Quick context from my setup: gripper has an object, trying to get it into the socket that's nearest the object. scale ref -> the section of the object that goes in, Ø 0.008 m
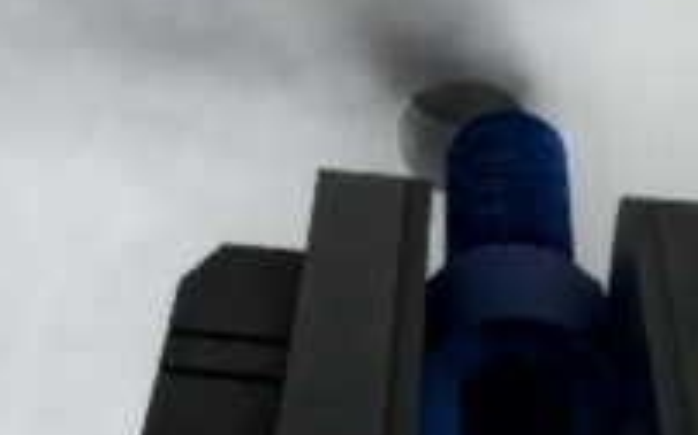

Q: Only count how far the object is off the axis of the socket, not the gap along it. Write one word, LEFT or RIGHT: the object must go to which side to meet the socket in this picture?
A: LEFT

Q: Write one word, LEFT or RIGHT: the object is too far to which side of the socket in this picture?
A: RIGHT
